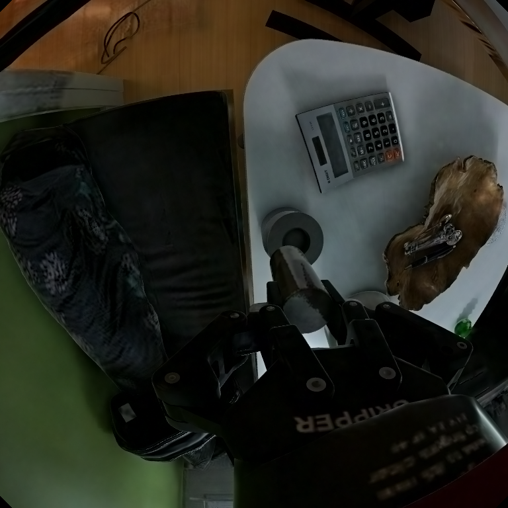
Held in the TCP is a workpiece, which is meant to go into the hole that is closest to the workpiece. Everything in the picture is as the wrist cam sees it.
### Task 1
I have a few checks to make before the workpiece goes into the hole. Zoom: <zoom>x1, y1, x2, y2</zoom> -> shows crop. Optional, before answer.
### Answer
<zoom>230, 200, 390, 360</zoom>
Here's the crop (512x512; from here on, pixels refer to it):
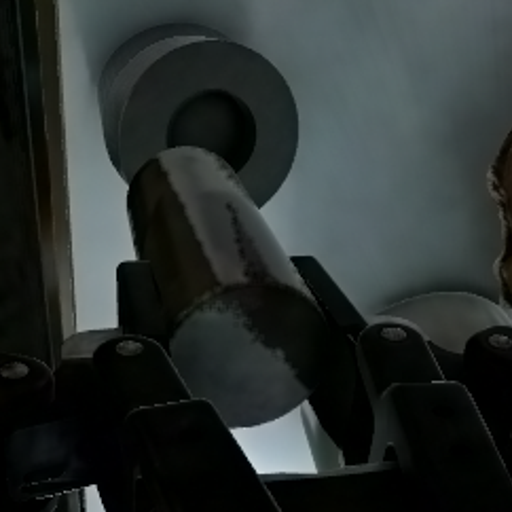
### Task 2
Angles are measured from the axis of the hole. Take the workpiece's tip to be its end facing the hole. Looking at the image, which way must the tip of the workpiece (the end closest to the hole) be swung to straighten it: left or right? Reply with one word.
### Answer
left
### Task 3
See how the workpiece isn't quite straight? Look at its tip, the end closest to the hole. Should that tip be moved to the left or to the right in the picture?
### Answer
Left
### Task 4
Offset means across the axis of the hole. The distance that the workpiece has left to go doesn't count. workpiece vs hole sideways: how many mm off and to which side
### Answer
34 mm, left
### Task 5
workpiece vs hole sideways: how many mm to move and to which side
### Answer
34 mm, right
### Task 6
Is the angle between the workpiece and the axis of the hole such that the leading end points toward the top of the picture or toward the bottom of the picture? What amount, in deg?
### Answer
Up, 5°
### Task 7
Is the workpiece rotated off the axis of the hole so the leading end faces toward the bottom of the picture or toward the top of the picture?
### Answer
Up
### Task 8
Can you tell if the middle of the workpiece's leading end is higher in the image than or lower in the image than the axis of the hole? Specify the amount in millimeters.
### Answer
Lower, 3 mm
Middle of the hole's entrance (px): [212, 136]
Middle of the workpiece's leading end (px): [184, 201]
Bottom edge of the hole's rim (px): [210, 182]
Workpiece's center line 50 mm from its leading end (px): [216, 283]
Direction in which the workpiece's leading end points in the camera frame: [-0.01, -0.32, 0.95]
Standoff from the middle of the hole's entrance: 80 mm
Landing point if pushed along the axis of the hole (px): [126, 145]
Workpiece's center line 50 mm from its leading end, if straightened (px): [246, 262]
